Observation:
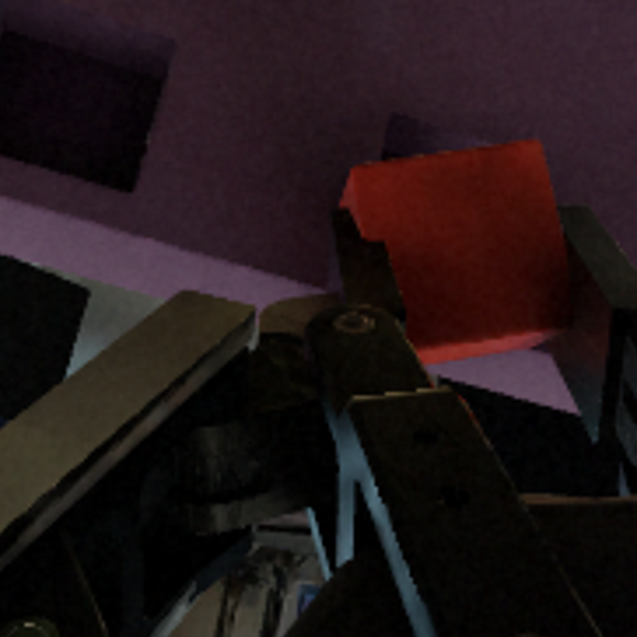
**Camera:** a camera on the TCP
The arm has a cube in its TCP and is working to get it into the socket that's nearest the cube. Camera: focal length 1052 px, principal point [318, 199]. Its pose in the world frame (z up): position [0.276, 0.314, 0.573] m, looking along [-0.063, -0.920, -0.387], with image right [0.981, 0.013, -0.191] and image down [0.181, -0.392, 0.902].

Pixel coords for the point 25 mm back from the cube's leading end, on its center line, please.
[461, 248]
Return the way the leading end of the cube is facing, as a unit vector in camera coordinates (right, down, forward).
[-0.06, 0.26, 0.96]
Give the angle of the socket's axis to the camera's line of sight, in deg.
31 degrees
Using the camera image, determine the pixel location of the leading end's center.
[433, 279]
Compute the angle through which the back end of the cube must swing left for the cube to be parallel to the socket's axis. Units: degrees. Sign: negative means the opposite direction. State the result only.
-13
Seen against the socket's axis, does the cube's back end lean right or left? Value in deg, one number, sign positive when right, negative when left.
-13
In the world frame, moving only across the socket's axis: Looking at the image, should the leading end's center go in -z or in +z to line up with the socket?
-z
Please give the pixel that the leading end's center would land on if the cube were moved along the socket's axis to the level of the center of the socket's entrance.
[419, 288]
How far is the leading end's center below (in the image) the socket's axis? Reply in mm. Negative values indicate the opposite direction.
16.0
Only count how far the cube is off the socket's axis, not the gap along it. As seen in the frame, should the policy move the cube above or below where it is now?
Above
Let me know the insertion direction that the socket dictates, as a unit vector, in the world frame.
[-0.28, -0.96, 0.00]
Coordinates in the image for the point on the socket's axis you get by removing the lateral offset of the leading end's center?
[469, 197]
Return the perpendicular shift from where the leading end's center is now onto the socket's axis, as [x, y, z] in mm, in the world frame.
[4.2, -1.2, -17.2]
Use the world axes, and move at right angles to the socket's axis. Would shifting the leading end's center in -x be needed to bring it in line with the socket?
no
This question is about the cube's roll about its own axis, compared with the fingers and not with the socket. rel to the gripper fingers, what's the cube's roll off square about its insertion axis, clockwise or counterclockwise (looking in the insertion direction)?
counterclockwise
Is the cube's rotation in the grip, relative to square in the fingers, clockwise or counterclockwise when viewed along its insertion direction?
Counterclockwise
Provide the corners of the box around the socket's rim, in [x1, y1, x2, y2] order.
[360, 110, 541, 310]
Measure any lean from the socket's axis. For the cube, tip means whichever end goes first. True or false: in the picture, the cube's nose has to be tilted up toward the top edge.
False
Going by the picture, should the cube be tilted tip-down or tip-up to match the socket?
tip-down
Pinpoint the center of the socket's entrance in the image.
[455, 208]
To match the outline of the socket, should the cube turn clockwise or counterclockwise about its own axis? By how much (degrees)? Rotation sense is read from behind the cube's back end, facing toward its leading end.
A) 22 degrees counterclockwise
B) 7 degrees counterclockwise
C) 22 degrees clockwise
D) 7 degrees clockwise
C
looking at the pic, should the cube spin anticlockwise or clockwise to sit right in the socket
clockwise
